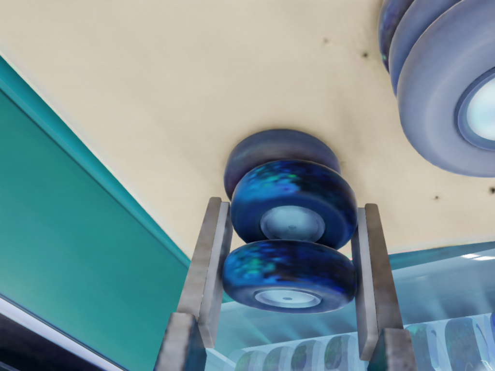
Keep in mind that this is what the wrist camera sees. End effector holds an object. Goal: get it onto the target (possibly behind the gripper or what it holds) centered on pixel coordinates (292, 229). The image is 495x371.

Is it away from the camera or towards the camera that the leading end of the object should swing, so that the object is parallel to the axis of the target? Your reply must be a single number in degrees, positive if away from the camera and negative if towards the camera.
14
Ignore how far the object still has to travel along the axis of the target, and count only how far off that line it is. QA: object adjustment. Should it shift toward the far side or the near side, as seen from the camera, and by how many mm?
Near side, 8 mm
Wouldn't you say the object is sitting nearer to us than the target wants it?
No
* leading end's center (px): [289, 259]
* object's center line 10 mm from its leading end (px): [288, 288]
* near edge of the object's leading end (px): [291, 236]
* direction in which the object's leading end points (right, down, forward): [0.09, -0.87, 0.48]
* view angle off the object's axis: 70°
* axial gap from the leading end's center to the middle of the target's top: 7 mm
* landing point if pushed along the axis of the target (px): [290, 242]
